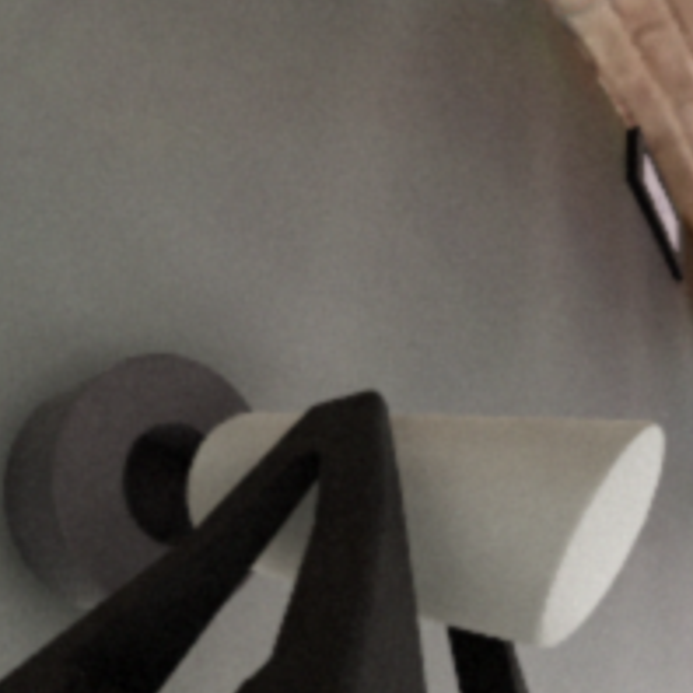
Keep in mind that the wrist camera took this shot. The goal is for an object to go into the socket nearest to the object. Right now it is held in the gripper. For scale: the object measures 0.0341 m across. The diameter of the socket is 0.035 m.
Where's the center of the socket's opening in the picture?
(177, 484)
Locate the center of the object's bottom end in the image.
(249, 489)
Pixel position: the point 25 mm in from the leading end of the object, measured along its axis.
(326, 500)
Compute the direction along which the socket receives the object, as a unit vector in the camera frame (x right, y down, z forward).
[-0.71, 0.11, 0.70]
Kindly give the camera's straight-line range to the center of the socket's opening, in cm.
19.6 cm
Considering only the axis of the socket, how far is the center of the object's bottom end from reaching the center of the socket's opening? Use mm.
42.8 mm
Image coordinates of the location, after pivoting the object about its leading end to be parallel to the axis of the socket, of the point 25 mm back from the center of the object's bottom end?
(331, 478)
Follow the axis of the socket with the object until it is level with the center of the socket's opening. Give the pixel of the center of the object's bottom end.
(149, 503)
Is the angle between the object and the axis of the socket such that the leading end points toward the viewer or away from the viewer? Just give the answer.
Away
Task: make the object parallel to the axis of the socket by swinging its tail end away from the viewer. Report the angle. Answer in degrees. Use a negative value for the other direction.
4
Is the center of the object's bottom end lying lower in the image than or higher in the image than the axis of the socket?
Lower
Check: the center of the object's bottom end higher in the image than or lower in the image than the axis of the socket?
Lower
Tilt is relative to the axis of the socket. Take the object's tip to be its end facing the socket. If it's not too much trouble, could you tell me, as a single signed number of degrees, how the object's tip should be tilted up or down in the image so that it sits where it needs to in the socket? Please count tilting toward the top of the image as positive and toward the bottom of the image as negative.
-10°
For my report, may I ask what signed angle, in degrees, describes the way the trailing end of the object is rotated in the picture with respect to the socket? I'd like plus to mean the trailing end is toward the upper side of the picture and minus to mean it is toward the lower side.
-10°
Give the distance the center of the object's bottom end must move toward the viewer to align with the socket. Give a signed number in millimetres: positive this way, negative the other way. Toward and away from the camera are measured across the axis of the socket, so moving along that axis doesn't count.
-10.1
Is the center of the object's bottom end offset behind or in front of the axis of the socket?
In front
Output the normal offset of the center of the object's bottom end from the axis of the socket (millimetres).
10.8 mm
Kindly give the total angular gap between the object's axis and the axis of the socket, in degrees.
11 degrees
